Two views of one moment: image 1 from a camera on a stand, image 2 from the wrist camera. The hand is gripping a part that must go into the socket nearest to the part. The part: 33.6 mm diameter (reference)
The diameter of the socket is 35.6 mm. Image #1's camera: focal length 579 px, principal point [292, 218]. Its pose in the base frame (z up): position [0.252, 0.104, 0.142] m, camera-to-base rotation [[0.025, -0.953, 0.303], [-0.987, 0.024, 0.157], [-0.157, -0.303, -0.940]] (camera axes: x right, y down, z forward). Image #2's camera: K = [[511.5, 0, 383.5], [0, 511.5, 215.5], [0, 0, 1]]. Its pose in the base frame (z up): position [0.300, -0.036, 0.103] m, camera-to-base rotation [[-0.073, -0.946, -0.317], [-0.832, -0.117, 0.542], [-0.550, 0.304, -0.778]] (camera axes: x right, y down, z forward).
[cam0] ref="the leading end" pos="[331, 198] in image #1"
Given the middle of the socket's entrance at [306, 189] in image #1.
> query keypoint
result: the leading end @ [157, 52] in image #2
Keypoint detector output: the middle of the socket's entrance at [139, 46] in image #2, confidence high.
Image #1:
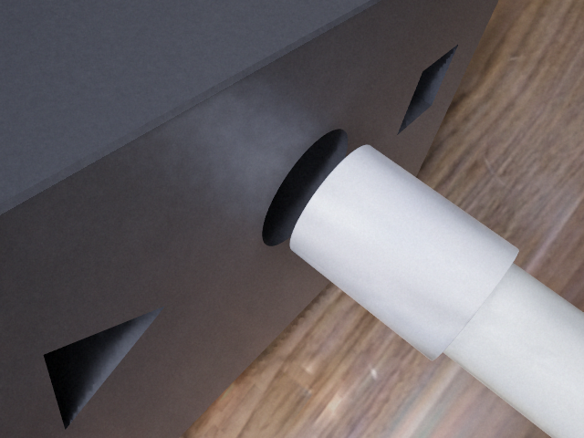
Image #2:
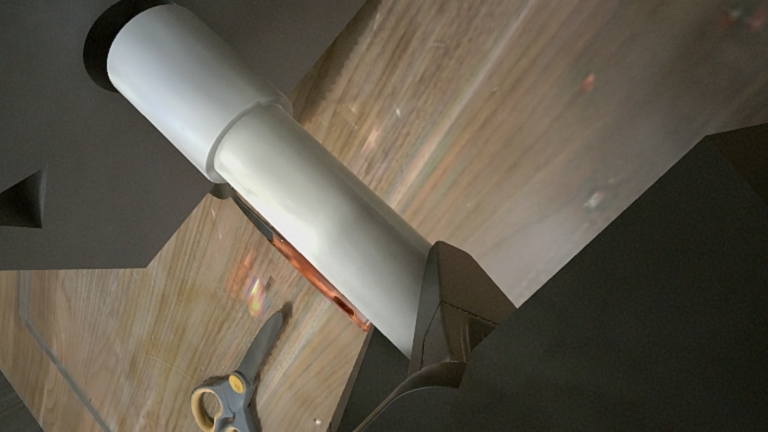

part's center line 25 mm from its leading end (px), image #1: [409, 257]
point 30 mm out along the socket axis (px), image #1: [403, 255]
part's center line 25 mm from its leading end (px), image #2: [209, 101]
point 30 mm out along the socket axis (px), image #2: [198, 103]
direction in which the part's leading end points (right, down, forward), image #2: [-0.72, -0.66, 0.18]
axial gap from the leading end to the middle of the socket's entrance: 6.2 mm
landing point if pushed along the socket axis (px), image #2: [145, 41]
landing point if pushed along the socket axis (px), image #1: [312, 185]
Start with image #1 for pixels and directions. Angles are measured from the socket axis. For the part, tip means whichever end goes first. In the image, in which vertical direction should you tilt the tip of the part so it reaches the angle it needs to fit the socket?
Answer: Down
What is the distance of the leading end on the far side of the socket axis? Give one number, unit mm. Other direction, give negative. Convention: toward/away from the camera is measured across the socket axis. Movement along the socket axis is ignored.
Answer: +2.0
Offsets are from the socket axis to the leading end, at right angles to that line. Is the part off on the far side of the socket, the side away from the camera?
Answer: Yes
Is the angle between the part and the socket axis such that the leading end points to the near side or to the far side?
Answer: near side
